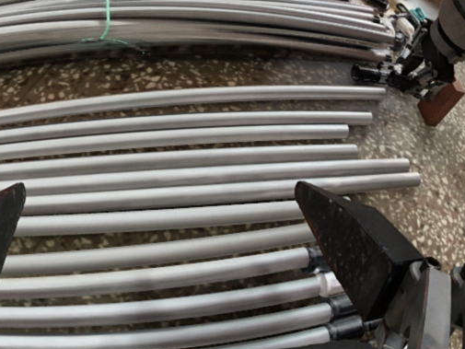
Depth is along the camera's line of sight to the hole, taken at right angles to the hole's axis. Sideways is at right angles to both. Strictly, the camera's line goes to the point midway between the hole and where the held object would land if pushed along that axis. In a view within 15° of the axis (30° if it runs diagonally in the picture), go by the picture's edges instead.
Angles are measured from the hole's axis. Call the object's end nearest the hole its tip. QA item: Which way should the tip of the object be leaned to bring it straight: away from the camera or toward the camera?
The tip should be leaned 11° away from the camera.
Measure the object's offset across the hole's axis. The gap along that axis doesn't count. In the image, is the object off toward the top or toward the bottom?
Bottom
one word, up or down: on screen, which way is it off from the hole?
down
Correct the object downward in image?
No
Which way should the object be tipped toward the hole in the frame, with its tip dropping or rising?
rising
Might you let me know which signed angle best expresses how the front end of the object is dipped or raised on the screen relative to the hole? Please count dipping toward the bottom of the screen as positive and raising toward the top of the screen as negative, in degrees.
+8°
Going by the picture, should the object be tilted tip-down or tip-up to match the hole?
tip-up
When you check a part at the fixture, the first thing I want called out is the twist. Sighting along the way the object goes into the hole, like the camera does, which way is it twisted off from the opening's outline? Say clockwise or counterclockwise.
counterclockwise
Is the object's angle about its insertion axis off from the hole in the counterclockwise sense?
Yes.
